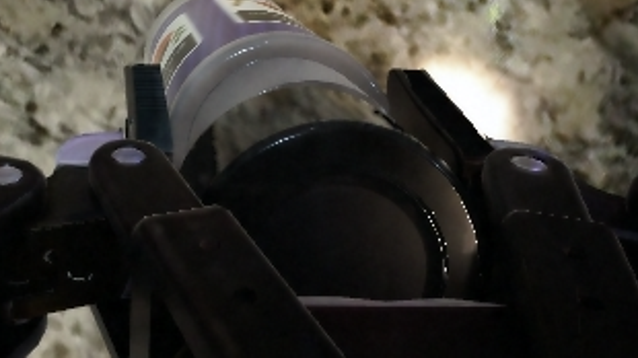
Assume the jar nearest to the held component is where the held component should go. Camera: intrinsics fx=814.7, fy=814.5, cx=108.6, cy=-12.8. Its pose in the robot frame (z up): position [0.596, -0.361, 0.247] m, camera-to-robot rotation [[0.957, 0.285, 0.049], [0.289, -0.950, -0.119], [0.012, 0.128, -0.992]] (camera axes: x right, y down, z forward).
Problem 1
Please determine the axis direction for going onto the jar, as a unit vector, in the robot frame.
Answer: [0.00, 0.00, -1.00]
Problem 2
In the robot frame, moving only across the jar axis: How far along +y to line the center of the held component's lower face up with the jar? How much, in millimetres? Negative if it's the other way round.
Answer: 3
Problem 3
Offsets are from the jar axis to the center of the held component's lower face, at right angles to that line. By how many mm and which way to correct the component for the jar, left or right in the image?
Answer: 3 mm right
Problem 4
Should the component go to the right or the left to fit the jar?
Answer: It should go to the right.
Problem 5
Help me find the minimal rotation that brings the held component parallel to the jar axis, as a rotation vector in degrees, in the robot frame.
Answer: [1, 0, 0]
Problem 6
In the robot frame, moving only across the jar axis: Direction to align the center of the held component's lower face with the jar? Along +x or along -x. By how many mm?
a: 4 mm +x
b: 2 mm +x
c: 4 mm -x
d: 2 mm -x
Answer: b
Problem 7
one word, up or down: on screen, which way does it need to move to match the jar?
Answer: up
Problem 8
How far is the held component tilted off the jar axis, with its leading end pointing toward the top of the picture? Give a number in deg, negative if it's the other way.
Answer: -1
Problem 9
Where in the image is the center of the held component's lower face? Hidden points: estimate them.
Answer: (300, 214)
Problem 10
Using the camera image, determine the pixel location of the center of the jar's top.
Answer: (307, 185)
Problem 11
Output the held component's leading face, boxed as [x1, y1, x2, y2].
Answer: [170, 86, 430, 337]
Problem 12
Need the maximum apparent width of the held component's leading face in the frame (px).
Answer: 262
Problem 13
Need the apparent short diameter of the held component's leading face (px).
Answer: 248
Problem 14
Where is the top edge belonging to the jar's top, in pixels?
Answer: (310, 79)
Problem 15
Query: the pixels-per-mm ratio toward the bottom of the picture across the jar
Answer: 5.4
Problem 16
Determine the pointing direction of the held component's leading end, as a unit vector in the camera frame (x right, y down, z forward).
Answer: [-0.01, -0.11, 0.99]
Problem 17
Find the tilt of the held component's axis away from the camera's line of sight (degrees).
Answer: 25
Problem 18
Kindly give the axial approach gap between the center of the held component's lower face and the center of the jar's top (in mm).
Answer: 7
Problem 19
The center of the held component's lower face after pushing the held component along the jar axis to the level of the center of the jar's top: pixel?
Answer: (291, 199)
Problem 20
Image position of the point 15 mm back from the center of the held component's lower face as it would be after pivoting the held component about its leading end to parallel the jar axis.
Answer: (324, 254)
